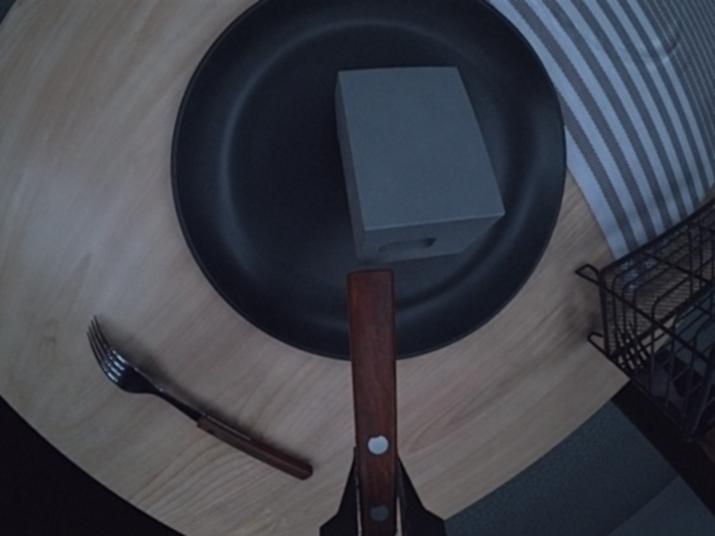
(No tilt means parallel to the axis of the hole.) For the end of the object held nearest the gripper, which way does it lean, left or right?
left

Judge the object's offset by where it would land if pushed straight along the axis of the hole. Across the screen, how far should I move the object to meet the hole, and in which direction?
14.5 mm to the right

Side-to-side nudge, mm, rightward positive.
14.5 mm

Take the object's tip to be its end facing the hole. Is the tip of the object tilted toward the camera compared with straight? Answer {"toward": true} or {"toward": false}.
{"toward": false}

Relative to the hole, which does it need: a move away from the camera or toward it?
toward

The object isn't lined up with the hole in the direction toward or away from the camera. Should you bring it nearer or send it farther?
Nearer
